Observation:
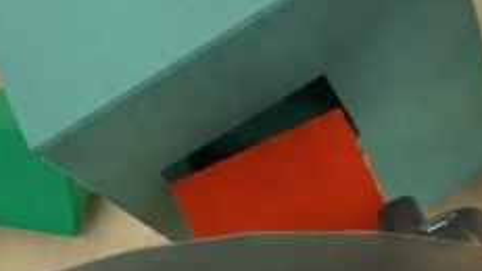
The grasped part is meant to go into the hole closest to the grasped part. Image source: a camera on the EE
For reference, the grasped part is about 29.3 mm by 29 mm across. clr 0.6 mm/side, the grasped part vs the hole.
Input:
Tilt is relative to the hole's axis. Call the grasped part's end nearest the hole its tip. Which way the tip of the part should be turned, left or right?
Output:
It should be turned to the left.
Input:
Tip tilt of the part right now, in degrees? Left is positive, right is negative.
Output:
-6.0°
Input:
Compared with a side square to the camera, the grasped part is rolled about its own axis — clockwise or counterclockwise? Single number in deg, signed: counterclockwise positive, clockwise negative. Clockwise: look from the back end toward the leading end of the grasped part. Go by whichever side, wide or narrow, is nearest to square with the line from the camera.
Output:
6.1
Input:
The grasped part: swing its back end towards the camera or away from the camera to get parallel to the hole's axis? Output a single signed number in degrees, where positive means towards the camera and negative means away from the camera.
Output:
0.2
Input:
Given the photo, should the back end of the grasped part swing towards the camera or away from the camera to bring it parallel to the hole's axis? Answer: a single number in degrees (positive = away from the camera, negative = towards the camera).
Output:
-0.2
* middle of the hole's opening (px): (266, 152)
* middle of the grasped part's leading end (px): (275, 173)
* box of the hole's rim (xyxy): [158, 73, 361, 219]
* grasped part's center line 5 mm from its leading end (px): (286, 199)
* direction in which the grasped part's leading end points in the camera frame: [-0.33, -0.85, 0.41]
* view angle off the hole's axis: 66.8 deg
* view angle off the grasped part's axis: 68.3 deg
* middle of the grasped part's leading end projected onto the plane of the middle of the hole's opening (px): (264, 153)
